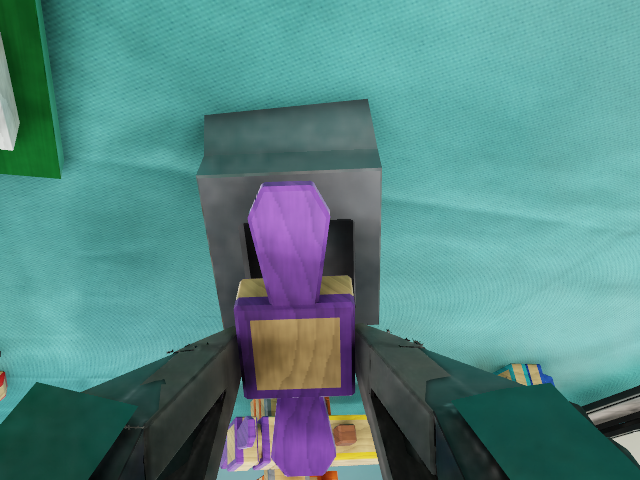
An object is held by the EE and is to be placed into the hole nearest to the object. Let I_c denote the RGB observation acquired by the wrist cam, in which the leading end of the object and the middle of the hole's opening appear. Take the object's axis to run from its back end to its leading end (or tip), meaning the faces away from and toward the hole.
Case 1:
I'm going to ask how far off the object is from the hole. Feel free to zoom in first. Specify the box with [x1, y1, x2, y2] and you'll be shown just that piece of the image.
[220, 220, 430, 430]
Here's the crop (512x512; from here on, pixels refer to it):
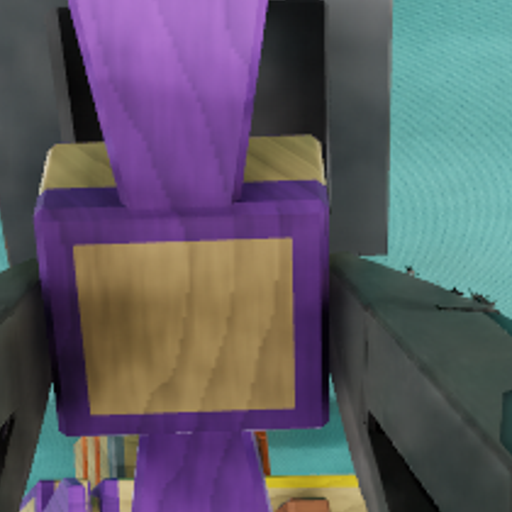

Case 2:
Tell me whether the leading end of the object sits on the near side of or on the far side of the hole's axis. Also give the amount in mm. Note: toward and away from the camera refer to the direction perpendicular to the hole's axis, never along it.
far side, 6.1 mm

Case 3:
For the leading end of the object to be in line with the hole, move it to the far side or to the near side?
near side

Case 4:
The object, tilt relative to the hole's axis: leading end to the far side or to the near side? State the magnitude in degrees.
far side, 6 deg

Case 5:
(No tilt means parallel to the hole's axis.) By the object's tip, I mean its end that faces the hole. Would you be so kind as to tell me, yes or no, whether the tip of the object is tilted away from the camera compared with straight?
Yes

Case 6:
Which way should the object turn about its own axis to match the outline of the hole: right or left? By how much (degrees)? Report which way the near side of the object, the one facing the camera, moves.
left, 1 deg
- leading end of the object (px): (190, 247)
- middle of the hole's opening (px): (194, 119)
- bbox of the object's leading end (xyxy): [48, 129, 321, 355]
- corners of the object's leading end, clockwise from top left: (48, 139), (319, 129), (321, 346), (72, 355)
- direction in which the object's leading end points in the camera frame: [-0.02, -0.44, 0.90]
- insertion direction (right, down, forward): [-0.01, -0.54, 0.84]
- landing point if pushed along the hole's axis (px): (194, 157)
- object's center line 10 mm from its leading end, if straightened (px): (188, 305)
